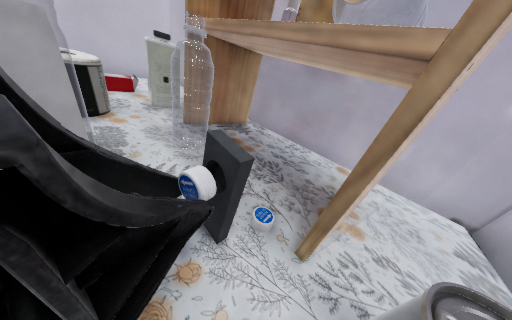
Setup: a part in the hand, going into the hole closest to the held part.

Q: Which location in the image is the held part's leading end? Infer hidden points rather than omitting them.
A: (204, 181)
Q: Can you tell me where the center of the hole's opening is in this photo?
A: (215, 177)
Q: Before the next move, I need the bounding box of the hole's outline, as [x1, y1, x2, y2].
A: [206, 160, 225, 193]
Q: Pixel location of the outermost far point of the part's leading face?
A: (196, 184)
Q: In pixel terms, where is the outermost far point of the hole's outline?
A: (207, 179)
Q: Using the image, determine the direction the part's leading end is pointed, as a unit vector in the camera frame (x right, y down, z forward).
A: [0.56, -0.30, 0.77]
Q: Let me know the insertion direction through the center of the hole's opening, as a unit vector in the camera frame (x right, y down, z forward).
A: [0.69, -0.22, 0.69]
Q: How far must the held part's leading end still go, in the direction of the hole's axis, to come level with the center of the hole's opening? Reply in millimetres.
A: 10.1 mm
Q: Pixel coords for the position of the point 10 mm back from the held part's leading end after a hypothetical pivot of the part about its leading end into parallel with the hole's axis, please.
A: (193, 185)
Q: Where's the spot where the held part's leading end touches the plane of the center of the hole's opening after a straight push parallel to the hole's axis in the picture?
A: (214, 178)
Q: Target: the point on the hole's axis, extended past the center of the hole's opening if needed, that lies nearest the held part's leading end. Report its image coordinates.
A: (204, 180)
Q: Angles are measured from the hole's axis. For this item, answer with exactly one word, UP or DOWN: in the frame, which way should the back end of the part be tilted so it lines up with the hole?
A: UP
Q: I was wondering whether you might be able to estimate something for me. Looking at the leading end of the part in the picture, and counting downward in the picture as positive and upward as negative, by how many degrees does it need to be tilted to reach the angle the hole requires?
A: +7°
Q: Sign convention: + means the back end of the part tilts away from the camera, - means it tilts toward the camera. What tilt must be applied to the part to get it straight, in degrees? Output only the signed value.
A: +7
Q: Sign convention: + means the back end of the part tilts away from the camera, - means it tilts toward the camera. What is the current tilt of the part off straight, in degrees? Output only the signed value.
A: -7
